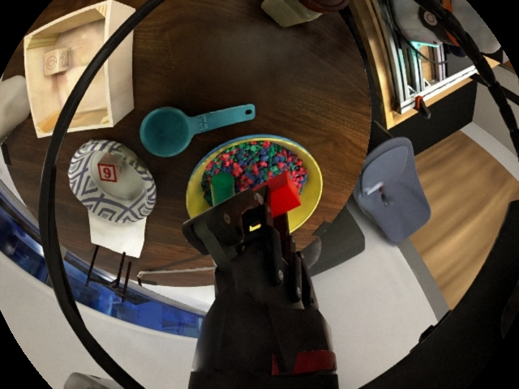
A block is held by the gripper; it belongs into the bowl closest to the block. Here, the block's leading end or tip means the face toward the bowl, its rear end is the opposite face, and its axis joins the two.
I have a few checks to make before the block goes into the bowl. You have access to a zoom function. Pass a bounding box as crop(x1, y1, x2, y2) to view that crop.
crop(100, 40, 350, 290)
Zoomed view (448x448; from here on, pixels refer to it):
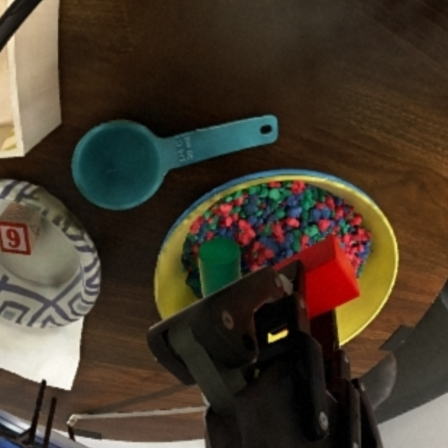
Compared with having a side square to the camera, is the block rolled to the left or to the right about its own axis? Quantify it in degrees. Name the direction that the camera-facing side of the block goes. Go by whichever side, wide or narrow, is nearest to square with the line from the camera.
Left, 33°
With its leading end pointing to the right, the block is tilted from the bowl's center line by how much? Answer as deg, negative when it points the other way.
+11
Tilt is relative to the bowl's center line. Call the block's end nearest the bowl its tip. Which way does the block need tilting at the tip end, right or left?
Left
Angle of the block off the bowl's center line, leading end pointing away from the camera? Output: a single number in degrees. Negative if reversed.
+11
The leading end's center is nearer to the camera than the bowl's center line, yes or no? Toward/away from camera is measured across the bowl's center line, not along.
Yes
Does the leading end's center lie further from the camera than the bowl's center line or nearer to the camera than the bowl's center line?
Nearer
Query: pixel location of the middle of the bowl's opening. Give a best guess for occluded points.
(282,291)
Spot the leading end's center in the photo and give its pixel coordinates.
(302,273)
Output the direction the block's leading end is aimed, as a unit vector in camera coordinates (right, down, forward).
[0.05, -0.56, 0.83]
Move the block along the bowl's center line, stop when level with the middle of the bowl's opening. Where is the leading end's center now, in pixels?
(298,260)
